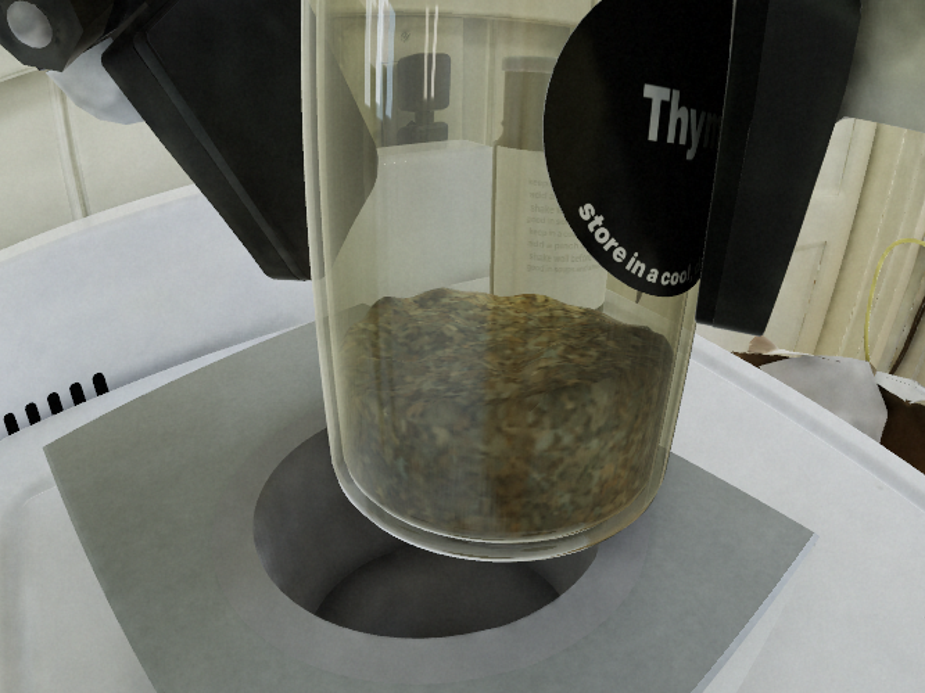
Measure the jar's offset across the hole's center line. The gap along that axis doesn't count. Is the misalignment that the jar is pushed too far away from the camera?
Yes
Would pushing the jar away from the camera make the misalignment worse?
Yes
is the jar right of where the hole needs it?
yes
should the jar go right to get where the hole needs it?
no
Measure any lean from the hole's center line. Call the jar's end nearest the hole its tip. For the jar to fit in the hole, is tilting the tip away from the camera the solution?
Yes
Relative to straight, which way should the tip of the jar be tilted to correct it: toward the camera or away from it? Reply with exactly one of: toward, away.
away
